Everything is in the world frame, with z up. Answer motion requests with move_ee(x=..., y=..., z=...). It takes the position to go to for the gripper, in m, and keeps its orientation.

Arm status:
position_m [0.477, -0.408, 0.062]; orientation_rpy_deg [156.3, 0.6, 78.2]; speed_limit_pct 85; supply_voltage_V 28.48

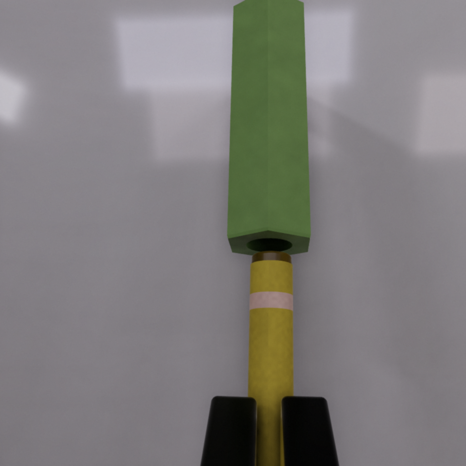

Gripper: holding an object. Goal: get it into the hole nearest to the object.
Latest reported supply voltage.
28.48 V
